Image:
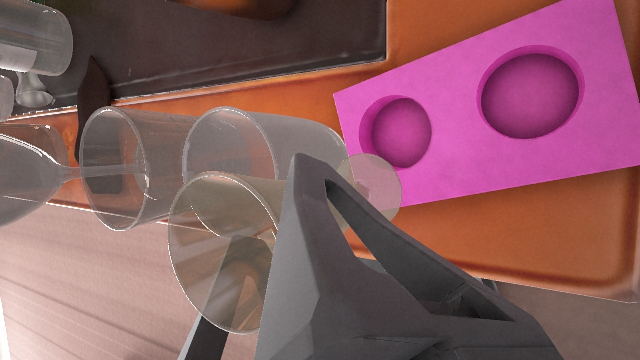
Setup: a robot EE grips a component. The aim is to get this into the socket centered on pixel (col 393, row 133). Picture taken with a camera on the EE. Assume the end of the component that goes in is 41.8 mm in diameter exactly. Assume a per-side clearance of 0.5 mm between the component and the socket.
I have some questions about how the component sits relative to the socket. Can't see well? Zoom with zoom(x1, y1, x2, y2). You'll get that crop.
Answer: zoom(170, 0, 490, 320)
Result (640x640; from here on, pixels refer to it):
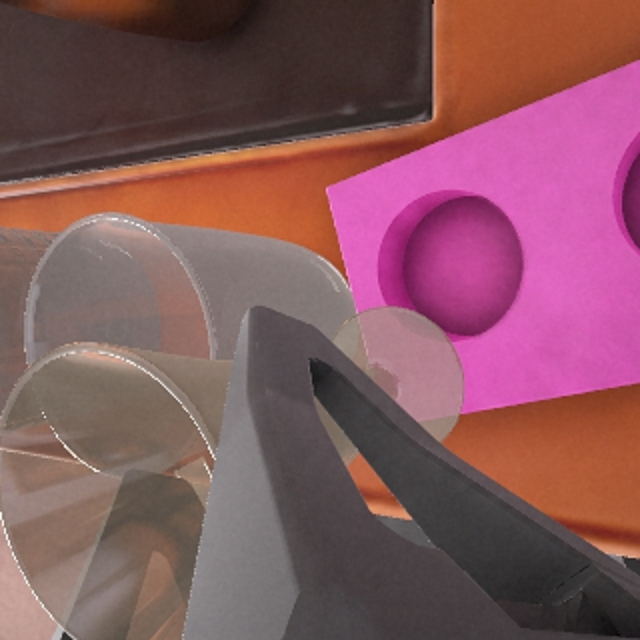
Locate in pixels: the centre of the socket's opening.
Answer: (446, 267)
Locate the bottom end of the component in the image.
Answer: (390, 382)
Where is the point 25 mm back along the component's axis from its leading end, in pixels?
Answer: (349, 398)
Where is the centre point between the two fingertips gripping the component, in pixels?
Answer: (213, 404)
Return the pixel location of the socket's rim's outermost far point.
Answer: (378, 283)
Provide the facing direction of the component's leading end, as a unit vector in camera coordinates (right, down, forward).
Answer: [0.52, -0.12, 0.85]
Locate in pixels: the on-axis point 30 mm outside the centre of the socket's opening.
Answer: (405, 267)
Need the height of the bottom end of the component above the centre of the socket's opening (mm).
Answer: 18.9 mm
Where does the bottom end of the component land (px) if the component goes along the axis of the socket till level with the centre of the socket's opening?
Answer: (416, 373)
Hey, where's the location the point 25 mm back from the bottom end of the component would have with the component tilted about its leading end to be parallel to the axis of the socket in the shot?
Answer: (349, 397)
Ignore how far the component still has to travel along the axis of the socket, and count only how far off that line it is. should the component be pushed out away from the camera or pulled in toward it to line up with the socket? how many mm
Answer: pulled in toward the camera, 15.0 mm
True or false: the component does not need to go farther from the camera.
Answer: True
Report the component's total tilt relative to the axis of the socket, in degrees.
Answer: 0°
